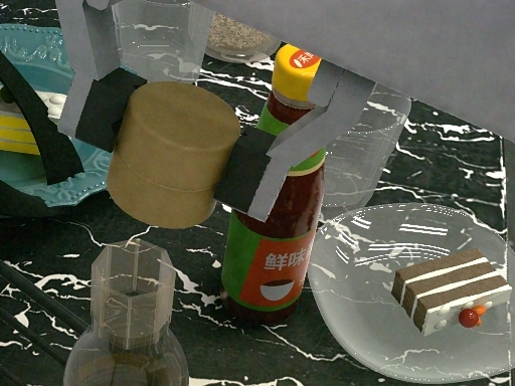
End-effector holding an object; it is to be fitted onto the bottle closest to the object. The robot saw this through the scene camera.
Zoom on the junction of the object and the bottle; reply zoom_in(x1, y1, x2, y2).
zoom_in(0, 10, 300, 310)
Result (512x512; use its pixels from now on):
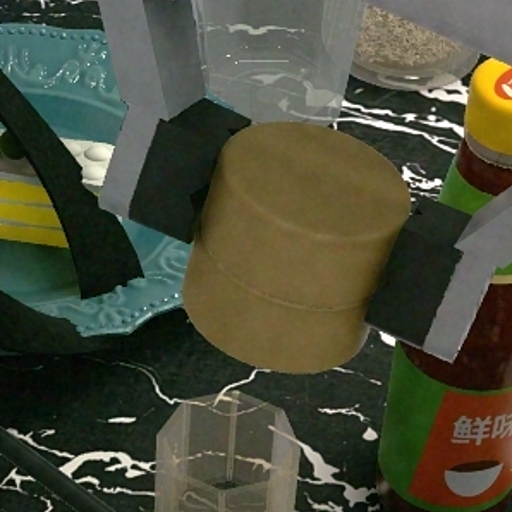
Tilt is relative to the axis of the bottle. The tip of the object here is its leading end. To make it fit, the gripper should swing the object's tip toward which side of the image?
Right
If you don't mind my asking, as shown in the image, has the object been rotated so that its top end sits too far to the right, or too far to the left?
Its top end sits 10° too far to the right.
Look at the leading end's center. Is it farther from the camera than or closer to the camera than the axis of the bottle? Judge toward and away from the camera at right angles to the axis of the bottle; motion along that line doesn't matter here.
Closer
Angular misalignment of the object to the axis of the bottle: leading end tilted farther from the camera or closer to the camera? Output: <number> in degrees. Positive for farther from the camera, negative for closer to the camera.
-5
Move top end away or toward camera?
toward
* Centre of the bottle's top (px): (228, 441)
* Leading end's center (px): (274, 310)
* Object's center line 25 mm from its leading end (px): (316, 182)
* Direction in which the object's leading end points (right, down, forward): [-0.29, 0.75, 0.59]
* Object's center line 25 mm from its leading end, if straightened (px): (285, 187)
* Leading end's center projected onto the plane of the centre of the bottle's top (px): (262, 460)
